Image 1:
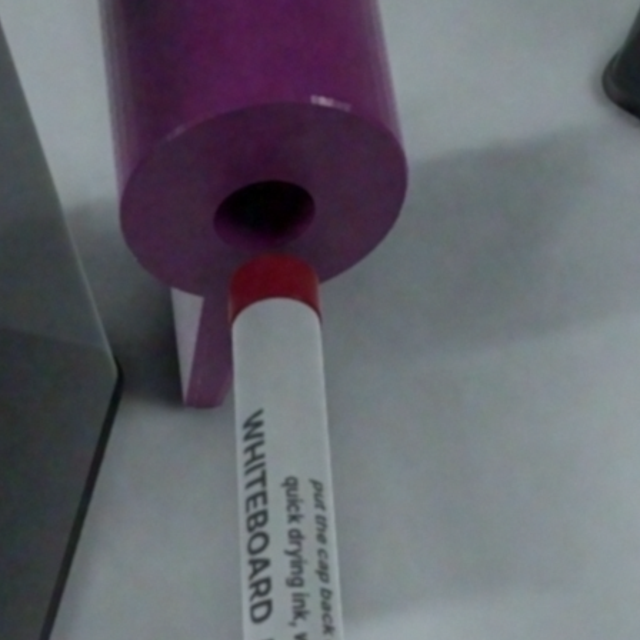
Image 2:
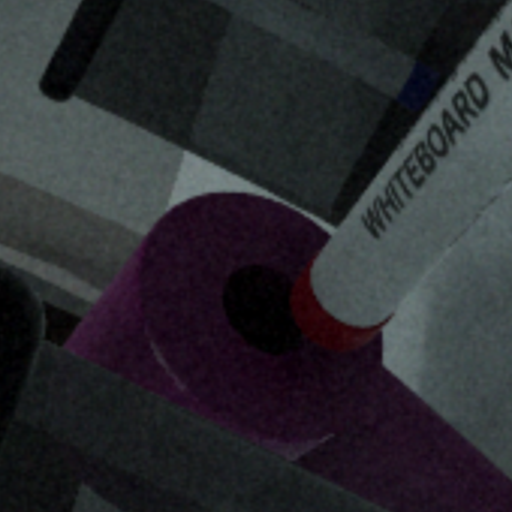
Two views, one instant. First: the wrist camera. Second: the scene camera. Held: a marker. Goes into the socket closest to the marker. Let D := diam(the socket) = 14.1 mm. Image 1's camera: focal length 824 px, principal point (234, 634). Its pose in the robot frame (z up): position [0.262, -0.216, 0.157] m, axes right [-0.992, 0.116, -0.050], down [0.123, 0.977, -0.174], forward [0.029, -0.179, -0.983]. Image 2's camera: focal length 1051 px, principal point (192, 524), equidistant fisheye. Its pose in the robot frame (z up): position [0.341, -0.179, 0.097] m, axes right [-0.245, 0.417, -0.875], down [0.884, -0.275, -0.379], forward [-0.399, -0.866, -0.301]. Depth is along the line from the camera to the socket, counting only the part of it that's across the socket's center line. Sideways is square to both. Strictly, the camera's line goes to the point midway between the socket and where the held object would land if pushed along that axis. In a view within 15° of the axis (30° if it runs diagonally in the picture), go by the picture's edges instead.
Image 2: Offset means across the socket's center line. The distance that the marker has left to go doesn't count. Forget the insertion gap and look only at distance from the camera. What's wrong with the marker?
Too far from the camera.
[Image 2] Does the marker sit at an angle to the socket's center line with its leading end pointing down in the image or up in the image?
Down
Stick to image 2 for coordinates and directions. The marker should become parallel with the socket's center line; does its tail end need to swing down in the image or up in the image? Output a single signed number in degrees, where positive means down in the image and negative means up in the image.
6
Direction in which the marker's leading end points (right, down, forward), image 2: [-0.25, 0.26, 0.93]
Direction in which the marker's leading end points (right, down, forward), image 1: [-0.03, -0.94, 0.33]
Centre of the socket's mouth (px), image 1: (264, 217)
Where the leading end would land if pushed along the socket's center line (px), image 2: (311, 328)
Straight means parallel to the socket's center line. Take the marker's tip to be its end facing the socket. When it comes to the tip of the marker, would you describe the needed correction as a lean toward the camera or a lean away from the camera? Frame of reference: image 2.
Toward
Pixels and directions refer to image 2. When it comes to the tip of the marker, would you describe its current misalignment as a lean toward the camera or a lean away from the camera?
Away
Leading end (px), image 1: (273, 287)
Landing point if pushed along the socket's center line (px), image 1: (268, 250)
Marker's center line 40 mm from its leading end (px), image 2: (468, 147)
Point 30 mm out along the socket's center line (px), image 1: (292, 421)
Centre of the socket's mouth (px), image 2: (268, 308)
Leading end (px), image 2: (333, 309)
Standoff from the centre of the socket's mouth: 6.0 mm
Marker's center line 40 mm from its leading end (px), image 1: (287, 537)
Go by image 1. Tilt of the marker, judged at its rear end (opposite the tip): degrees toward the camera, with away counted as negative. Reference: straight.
10°
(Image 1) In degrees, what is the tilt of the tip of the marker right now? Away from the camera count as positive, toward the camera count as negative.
+10°
